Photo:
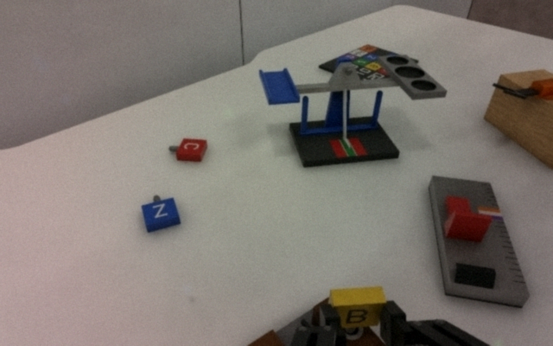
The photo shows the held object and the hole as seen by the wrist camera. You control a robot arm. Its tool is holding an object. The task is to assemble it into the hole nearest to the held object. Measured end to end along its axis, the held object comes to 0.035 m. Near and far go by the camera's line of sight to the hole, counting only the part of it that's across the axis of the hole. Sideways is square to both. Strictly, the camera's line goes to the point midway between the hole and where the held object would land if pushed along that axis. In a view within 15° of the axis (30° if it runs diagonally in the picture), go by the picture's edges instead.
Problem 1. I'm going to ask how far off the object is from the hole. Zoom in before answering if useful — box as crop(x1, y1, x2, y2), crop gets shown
crop(300, 246, 400, 346)
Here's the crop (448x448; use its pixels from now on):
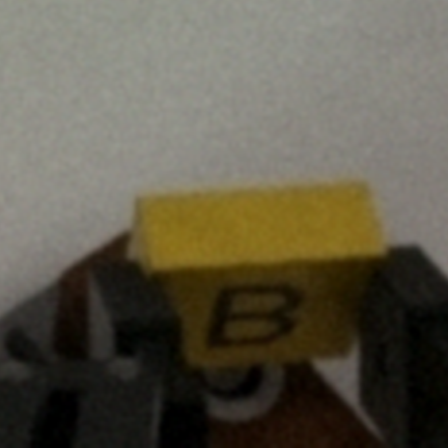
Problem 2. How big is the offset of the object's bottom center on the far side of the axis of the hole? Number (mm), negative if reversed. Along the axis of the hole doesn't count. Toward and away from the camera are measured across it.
-1.8
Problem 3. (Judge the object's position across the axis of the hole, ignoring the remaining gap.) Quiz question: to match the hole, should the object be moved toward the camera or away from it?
Away from it
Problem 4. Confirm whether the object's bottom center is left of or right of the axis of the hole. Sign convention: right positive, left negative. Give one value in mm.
-0.4
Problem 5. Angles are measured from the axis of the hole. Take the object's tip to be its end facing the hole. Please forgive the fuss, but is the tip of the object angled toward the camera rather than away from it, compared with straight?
No
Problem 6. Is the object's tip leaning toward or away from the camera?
It's leaning away from the camera.
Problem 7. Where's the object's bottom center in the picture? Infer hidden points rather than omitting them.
(222, 372)
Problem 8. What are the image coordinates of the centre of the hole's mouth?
(227, 366)
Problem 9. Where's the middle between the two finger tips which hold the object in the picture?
(253, 330)
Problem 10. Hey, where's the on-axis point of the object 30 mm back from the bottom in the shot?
(254, 247)
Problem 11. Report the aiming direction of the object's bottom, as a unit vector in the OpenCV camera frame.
[0.01, 0.74, 0.68]
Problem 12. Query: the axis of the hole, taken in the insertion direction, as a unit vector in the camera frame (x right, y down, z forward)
[-0.01, 0.78, 0.62]
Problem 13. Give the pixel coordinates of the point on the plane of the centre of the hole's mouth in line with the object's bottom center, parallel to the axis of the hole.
(220, 378)
